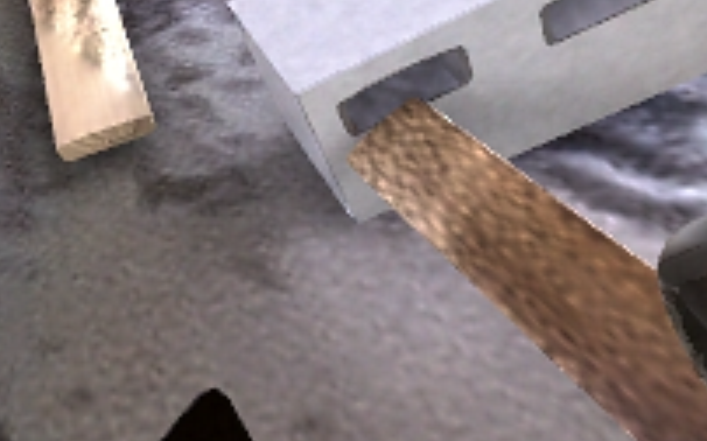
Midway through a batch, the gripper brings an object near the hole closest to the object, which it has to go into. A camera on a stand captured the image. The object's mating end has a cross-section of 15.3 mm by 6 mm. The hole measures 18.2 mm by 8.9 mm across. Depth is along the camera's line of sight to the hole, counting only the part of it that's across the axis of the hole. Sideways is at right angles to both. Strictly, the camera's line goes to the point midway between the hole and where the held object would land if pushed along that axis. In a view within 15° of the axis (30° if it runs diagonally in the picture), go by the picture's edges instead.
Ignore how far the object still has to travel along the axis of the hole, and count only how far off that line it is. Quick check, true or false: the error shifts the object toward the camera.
False
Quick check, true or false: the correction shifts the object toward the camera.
True
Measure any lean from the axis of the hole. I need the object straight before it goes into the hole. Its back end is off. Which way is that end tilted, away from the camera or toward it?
Toward the camera.
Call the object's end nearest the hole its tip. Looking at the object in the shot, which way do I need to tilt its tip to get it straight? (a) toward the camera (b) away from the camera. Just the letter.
a
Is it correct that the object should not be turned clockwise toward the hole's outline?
No
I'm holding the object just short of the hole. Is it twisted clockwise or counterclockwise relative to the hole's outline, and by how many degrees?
Counterclockwise, 18 degrees.
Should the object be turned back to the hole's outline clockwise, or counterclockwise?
clockwise
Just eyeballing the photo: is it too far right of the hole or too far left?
It's too far left.
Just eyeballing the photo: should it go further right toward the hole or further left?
It should go further right.
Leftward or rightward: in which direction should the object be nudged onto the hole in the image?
Rightward
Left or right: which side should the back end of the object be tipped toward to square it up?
Left
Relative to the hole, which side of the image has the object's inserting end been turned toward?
Left
